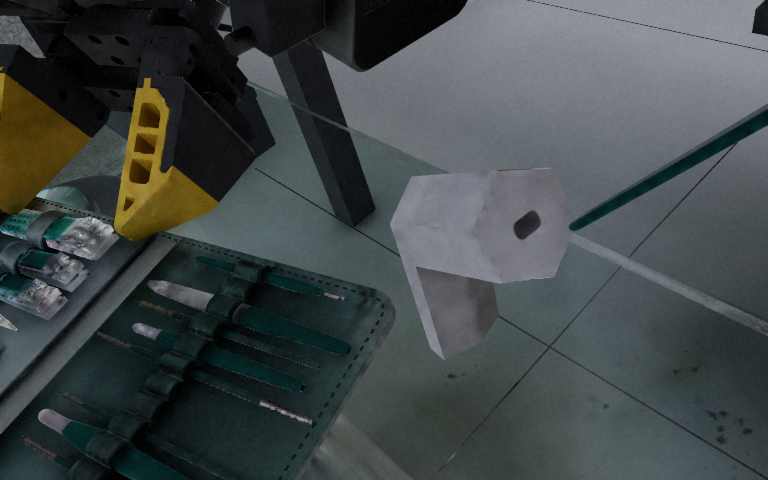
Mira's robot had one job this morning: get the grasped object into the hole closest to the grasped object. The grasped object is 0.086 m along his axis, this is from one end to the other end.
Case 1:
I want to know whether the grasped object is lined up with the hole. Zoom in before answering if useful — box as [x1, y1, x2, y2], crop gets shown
[470, 80, 720, 330]
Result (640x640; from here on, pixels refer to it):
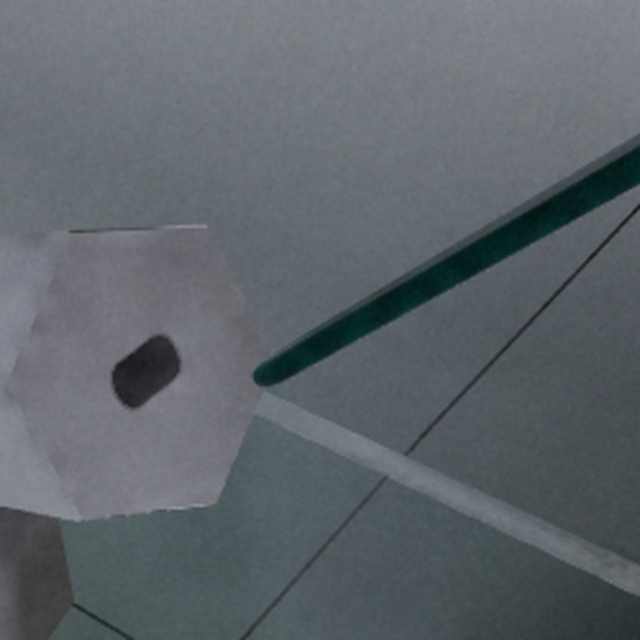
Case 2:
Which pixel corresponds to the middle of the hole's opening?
(146,371)
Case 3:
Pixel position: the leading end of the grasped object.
(261,377)
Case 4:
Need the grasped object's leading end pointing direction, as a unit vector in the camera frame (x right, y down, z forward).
[-0.39, 0.35, 0.85]
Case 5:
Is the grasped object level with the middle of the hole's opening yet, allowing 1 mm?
no
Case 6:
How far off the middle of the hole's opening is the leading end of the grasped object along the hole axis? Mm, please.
14.6 mm
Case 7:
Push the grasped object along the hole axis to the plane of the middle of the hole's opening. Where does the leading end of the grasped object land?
(147,370)
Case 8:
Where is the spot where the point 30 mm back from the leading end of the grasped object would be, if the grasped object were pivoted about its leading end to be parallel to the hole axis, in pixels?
(585,395)
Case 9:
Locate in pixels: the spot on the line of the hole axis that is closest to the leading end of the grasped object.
(259,377)
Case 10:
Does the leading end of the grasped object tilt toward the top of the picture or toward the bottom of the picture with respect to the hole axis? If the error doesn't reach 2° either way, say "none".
down
